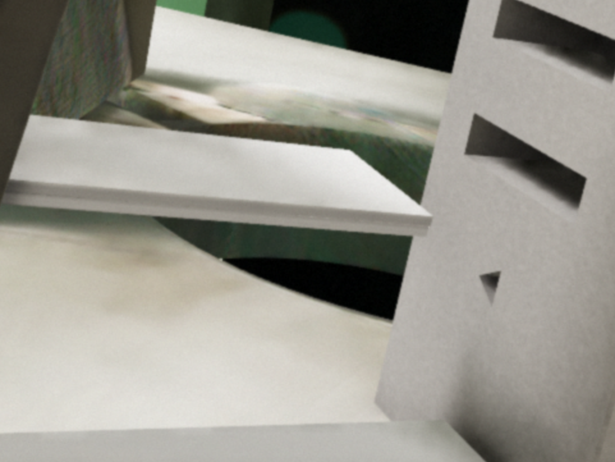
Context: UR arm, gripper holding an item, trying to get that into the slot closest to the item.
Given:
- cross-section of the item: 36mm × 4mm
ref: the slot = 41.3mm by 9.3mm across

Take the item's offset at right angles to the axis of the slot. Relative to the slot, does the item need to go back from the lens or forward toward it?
Forward toward the lens, 2.2 mm.
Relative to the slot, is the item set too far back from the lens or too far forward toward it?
Too far back from the lens, 2.2 mm.
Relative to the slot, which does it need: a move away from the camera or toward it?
toward
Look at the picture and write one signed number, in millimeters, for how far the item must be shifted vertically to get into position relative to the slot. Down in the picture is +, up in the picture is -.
-6.9 mm
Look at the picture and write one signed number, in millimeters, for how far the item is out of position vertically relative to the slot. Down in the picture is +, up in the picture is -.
+6.9 mm
